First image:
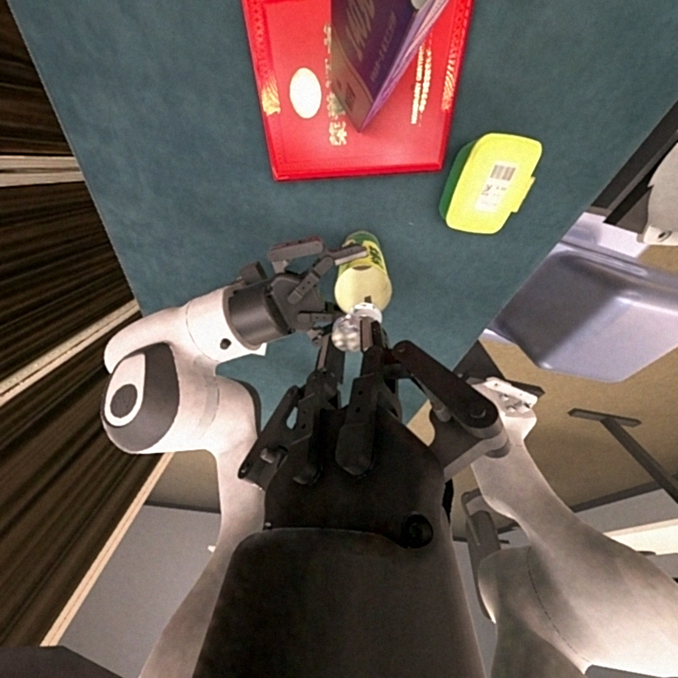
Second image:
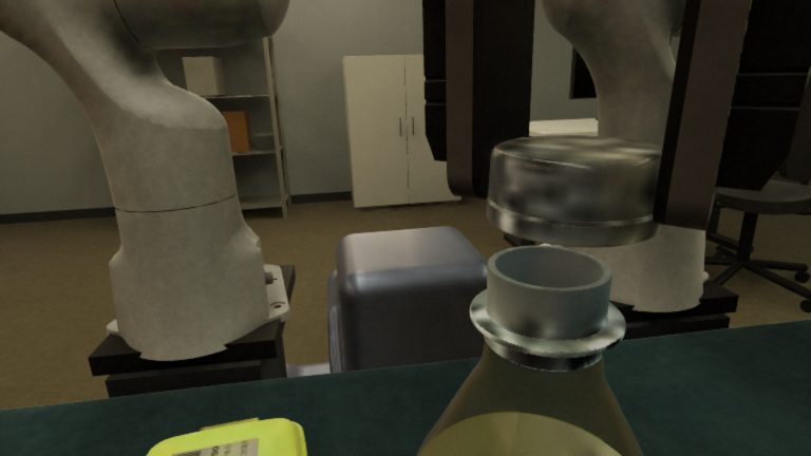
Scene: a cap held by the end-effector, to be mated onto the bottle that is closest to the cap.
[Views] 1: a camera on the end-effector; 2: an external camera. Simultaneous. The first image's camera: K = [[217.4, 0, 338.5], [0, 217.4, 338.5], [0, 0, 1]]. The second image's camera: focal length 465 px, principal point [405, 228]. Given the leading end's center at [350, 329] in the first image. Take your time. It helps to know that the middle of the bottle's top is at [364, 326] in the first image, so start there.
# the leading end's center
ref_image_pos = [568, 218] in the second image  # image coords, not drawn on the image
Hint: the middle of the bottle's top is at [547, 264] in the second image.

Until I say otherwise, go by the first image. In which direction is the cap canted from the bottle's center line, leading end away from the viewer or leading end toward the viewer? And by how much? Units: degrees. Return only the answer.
away, 1°
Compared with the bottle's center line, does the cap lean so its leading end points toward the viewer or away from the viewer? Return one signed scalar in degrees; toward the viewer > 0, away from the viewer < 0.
-1
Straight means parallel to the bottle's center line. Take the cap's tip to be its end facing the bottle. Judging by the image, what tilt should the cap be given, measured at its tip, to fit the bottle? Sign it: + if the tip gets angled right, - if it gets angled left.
-2°
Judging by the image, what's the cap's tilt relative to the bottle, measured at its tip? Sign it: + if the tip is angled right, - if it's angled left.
2°
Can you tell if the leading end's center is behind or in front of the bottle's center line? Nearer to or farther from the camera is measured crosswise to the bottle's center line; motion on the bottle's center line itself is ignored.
in front
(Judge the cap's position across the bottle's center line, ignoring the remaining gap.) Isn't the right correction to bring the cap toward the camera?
No
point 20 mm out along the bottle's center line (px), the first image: [365, 340]
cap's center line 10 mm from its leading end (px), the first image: [349, 337]
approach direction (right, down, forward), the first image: [0.05, -0.63, 0.77]
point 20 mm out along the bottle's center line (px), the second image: [553, 169]
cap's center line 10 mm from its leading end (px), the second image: [574, 160]
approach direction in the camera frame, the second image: [0.03, 0.96, 0.29]
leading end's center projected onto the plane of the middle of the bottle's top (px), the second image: [563, 292]
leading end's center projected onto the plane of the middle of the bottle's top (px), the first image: [350, 320]
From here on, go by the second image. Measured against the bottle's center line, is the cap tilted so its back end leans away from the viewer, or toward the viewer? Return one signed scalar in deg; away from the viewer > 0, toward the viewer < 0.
-2
